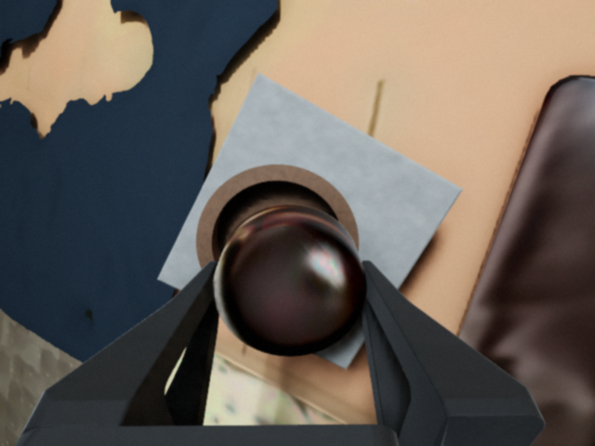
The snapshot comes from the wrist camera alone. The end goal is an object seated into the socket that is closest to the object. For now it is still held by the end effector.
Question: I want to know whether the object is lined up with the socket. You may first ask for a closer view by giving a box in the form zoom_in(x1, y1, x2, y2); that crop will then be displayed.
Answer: zoom_in(70, 80, 390, 400)
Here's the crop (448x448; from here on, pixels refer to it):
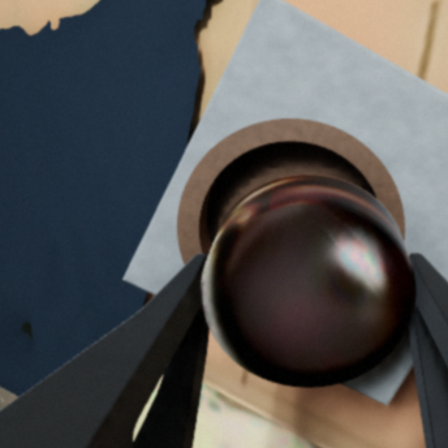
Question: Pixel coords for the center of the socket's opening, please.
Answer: [291, 232]
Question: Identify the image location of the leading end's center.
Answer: [309, 264]
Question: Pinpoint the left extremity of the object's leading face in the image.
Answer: [212, 258]
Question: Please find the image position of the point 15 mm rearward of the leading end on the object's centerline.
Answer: [308, 291]
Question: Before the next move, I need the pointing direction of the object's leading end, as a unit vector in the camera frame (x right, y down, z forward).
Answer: [-0.01, -0.36, 0.93]
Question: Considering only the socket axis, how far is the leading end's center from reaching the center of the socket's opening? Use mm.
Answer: 11.3 mm
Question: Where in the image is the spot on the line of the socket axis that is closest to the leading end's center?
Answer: [289, 245]
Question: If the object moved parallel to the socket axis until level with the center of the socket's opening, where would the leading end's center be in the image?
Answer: [309, 250]
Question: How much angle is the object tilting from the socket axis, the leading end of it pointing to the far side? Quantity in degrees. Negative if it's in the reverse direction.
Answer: -7
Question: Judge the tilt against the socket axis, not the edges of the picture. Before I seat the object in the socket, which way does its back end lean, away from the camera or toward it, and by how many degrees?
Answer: Away from the camera, by 7 degrees.
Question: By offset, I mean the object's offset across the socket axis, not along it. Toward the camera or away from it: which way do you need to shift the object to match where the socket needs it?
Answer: Toward
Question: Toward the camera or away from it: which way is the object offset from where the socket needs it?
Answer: Away
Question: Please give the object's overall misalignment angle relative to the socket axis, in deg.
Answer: 7
